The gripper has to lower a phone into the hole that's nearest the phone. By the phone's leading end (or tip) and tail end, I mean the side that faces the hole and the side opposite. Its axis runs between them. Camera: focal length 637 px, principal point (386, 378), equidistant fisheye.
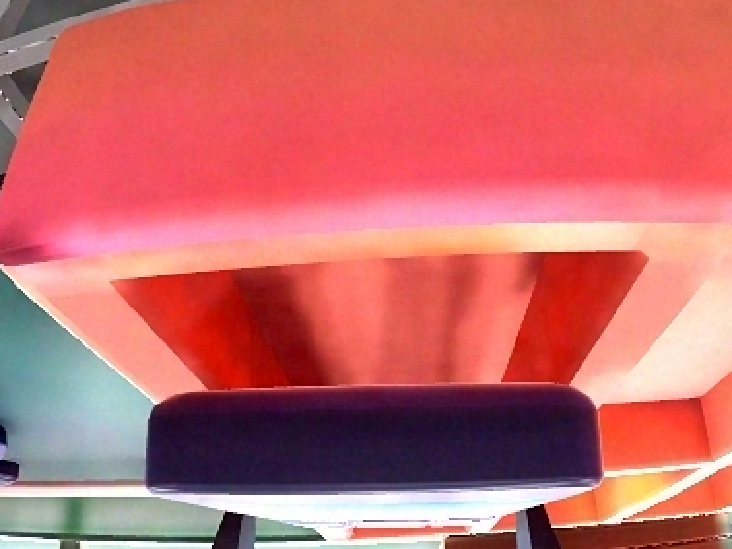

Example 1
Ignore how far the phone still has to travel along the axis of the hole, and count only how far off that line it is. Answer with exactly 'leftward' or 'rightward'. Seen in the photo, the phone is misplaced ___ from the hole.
leftward

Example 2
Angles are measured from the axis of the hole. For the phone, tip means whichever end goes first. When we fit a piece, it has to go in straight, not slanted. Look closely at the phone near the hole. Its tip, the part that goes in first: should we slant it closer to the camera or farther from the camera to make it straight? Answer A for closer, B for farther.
B

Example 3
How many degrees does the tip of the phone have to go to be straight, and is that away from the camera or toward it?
5°, away from the camera
